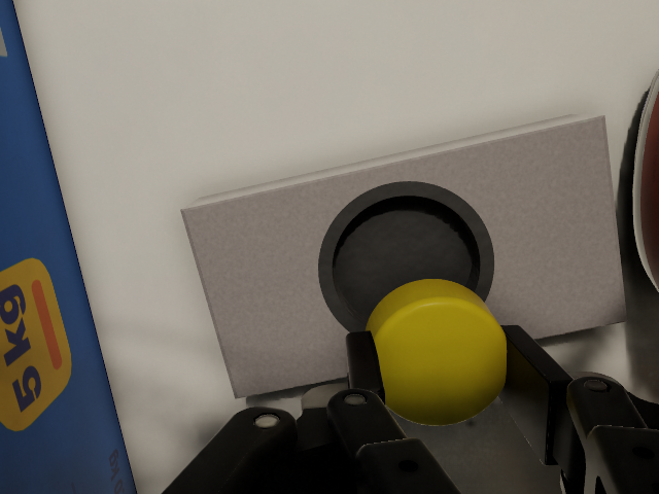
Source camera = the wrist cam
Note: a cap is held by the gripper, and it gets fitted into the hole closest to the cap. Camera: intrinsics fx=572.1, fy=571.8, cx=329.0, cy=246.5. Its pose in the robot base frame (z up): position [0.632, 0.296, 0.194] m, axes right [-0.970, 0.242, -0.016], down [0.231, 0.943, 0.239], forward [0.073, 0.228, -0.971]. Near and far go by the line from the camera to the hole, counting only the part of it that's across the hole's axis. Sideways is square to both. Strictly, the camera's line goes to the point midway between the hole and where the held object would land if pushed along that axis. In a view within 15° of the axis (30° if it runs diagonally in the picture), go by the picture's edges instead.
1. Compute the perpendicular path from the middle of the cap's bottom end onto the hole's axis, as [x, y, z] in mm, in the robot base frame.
[2.1, -23.5, 0.0]
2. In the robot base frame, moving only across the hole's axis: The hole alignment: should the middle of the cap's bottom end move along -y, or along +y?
-y
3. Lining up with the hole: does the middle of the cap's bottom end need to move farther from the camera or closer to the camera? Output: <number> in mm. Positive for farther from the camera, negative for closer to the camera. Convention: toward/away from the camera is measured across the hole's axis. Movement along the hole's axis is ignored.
-24
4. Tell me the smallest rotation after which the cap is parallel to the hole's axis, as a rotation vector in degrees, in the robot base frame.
[2, -1, 0]
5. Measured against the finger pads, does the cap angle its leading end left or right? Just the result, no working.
Right
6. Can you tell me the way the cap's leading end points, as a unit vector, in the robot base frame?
[-0.01, -0.03, -1.00]
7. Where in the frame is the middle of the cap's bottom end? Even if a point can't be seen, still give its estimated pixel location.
[429, 340]
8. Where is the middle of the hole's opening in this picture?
[406, 268]
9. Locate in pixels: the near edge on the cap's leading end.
[406, 282]
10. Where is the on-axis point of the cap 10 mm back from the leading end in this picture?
[434, 355]
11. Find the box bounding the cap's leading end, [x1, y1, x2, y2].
[364, 278, 495, 399]
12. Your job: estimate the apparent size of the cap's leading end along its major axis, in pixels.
132
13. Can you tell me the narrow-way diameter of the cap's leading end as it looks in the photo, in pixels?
120
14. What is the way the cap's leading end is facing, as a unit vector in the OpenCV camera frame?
[0.02, -0.27, 0.96]
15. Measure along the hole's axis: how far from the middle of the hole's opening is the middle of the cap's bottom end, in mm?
1 mm
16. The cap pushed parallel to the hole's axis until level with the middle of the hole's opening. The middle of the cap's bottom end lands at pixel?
[429, 339]
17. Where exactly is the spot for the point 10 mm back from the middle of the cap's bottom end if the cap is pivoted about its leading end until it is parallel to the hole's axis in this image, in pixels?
[435, 354]
